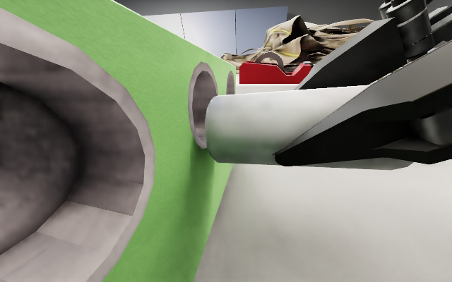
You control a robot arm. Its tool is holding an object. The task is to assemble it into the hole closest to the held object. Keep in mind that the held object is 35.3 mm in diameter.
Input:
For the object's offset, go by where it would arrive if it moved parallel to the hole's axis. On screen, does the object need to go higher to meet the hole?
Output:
Yes

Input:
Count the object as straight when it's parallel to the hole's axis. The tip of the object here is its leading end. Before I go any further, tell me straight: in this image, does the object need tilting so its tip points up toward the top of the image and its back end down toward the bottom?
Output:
Yes

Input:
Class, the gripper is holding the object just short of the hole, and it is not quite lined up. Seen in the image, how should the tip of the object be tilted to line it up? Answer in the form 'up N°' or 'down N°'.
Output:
up 4°
